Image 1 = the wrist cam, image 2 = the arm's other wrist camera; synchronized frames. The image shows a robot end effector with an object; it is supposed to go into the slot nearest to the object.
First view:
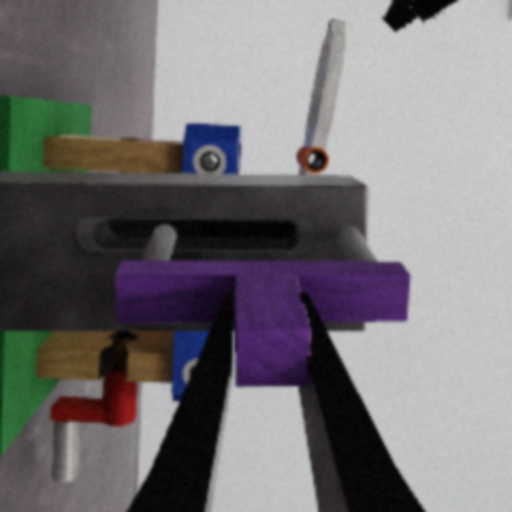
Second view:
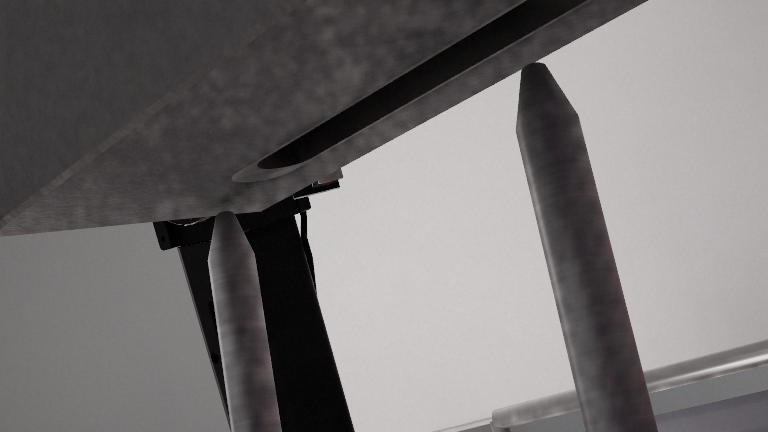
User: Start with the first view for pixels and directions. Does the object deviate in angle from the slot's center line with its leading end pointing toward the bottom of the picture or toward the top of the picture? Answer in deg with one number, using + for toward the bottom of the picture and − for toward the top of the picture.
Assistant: -8
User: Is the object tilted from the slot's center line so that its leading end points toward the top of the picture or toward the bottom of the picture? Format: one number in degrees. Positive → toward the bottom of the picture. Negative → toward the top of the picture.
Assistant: -8
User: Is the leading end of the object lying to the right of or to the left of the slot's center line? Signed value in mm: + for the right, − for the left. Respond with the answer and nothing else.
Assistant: 19
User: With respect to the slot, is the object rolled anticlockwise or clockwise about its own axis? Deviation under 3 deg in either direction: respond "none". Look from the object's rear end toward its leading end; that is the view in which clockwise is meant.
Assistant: none
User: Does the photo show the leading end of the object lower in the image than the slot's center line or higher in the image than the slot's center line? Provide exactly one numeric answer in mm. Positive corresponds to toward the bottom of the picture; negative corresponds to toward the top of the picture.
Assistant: -2
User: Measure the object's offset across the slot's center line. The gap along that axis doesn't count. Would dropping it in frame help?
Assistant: Yes
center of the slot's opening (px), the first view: (197, 234)
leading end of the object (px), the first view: (257, 229)
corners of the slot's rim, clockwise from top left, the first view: (93, 219), (299, 220), (299, 249), (93, 248)
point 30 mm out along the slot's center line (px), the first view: (185, 254)
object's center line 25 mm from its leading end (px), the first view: (260, 256)
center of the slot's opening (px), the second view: (447, 65)
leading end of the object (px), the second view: (355, 150)
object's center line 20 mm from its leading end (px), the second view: (383, 298)
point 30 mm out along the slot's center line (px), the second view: (532, 311)
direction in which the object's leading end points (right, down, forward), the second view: [-0.18, -0.95, 0.23]
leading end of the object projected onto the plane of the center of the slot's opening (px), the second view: (349, 130)
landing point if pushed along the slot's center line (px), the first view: (257, 227)
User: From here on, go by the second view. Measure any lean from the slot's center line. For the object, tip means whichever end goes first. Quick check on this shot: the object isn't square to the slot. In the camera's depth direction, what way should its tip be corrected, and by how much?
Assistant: Toward the camera, 5°
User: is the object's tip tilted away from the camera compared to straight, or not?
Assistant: yes
